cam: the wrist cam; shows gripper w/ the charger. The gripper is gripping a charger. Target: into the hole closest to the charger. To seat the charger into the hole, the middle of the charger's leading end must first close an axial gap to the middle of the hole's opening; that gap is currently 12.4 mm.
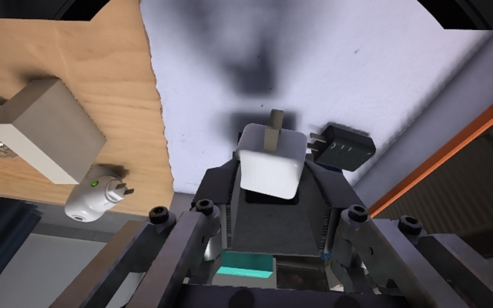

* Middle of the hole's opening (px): [271, 186]
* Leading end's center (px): [268, 180]
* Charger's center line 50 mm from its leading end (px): [274, 122]
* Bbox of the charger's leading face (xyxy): [239, 162, 295, 201]
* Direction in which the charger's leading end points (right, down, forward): [0.02, 0.63, 0.78]
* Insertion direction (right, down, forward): [0.04, 0.38, 0.92]
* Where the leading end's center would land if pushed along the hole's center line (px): [267, 185]

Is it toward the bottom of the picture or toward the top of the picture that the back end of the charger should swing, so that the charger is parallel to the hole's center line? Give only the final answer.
Down

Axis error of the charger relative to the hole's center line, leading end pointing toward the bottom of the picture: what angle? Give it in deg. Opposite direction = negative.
17

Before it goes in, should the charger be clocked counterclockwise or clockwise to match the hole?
counterclockwise

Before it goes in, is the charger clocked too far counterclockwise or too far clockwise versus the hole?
clockwise

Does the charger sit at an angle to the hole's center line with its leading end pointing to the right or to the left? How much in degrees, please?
Left, 1°

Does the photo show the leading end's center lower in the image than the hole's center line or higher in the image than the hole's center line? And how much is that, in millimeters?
Higher, 0.7 mm

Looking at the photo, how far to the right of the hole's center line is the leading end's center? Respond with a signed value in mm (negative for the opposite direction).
-2.9

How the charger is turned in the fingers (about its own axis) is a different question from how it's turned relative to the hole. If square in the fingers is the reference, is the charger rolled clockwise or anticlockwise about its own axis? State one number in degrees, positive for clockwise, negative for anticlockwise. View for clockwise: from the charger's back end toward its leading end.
13

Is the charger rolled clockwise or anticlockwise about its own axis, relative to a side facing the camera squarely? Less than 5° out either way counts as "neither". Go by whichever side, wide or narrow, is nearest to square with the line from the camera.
Clockwise
